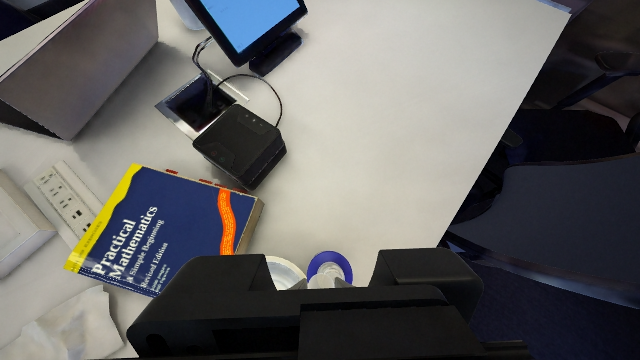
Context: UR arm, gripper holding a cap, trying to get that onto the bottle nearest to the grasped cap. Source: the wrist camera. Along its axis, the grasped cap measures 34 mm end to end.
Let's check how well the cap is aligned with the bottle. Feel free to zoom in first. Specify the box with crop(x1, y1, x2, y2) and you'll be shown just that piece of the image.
crop(270, 230, 370, 330)
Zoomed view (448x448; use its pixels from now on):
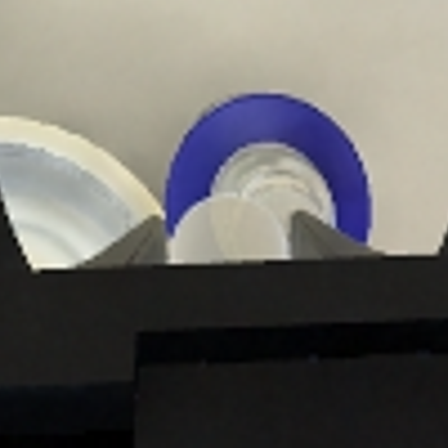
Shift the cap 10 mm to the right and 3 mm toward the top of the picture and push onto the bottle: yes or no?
No. Swing the cap's back end 14 degrees toward the top of the picture, pivoting on its leading end. Then make that move, and slide it straight on.
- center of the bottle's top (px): (283, 236)
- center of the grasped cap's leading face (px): (229, 257)
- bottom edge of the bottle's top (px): (284, 289)
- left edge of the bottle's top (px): (237, 236)
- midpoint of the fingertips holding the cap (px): (224, 234)
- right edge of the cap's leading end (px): (289, 257)
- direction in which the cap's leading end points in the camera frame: [-0.01, 0.12, 0.99]
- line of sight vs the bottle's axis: 9 degrees
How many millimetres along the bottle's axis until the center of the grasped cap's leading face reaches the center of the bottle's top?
Can't tell exactly when looking along the axis: about 0 to 14 mm. A look from the side would settle it.
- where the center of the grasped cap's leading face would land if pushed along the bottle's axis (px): (228, 254)
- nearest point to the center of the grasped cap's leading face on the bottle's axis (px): (284, 238)
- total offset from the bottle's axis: 11 mm
